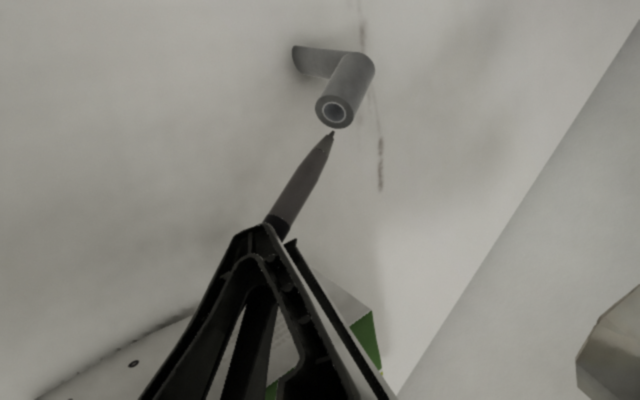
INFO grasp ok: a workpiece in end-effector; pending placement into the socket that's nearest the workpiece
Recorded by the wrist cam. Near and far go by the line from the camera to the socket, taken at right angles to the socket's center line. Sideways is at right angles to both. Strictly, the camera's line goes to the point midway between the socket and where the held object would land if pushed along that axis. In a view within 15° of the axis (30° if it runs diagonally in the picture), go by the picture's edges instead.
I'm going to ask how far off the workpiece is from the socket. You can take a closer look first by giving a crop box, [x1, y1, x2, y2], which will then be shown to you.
[270, 80, 390, 200]
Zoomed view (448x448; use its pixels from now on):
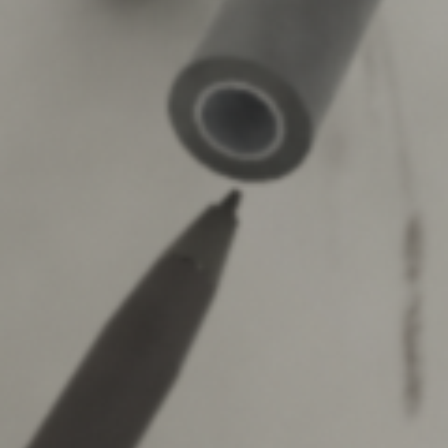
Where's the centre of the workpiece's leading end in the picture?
(238, 190)
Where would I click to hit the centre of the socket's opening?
(239, 121)
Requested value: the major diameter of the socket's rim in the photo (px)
80
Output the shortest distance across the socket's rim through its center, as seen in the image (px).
61
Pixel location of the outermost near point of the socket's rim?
(253, 93)
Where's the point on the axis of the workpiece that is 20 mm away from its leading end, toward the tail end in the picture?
(148, 339)
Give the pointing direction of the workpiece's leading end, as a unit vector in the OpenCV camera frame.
[0.46, -0.80, 0.40]
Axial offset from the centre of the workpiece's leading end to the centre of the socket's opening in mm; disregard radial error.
2.8 mm
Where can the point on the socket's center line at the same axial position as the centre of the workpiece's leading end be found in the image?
(230, 137)
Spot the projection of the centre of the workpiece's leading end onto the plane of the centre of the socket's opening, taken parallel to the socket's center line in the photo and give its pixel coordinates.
(246, 174)
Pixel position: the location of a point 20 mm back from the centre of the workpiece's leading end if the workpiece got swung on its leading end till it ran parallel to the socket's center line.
(173, 318)
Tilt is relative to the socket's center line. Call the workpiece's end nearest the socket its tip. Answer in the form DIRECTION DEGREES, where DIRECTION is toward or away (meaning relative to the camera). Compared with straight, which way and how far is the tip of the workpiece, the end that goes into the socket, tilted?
toward 15.4
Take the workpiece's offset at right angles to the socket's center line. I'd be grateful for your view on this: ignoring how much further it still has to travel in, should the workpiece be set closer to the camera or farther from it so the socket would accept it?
closer
